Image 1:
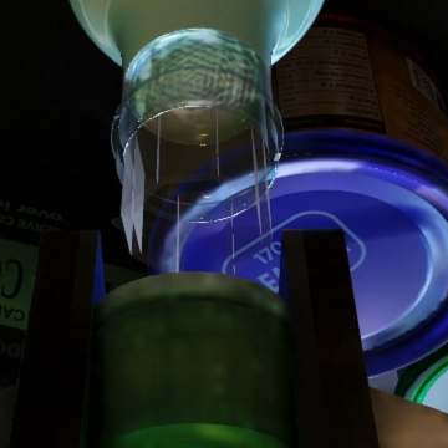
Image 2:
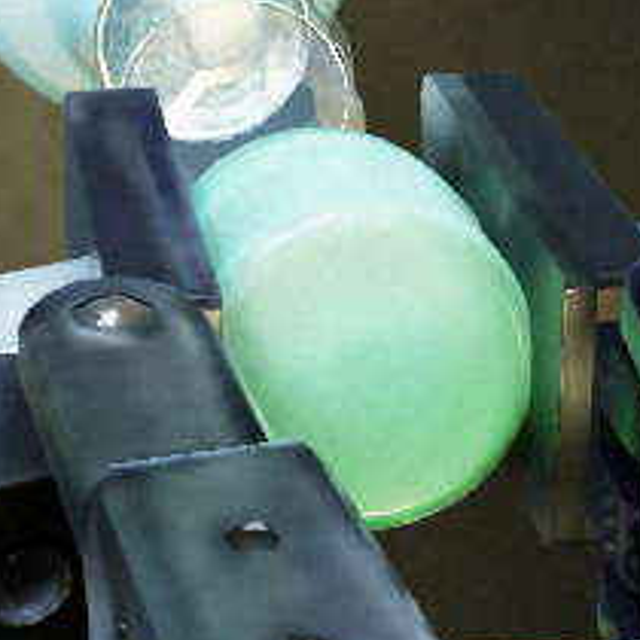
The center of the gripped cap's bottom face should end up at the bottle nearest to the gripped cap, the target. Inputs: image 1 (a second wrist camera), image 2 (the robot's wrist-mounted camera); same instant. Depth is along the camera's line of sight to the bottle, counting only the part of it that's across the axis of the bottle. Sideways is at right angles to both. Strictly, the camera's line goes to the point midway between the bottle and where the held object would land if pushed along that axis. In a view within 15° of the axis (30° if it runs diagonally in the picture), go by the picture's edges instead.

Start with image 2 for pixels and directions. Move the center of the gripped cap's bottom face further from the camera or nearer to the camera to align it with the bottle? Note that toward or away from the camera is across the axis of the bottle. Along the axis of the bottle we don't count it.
Nearer
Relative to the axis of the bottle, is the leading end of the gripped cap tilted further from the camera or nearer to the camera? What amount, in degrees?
Further, 9 degrees
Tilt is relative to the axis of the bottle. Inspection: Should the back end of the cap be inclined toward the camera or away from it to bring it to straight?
The back end should be inclined 9° away from the camera.
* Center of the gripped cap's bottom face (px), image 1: (190, 330)
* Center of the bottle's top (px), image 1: (197, 228)
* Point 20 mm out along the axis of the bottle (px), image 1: (197, 342)
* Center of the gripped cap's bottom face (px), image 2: (313, 284)
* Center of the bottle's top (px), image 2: (258, 165)
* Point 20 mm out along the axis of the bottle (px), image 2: (303, 268)
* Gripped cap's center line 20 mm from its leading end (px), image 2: (365, 371)
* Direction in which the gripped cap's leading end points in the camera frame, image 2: [-0.02, -0.19, 0.98]
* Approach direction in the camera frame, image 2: [-0.05, -0.35, 0.94]
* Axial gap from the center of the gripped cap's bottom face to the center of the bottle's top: 19.5 mm
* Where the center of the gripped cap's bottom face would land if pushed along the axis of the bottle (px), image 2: (267, 182)
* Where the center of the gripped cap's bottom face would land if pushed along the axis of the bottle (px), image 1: (190, 219)
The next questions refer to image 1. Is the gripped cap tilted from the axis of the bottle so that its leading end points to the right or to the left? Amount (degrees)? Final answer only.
Left, 1 degree
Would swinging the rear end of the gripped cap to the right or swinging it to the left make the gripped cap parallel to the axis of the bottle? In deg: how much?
Left, 1 degree
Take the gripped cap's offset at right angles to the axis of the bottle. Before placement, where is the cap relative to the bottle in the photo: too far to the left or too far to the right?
It's too far to the left.
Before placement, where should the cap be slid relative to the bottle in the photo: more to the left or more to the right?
It should be slid more to the right.
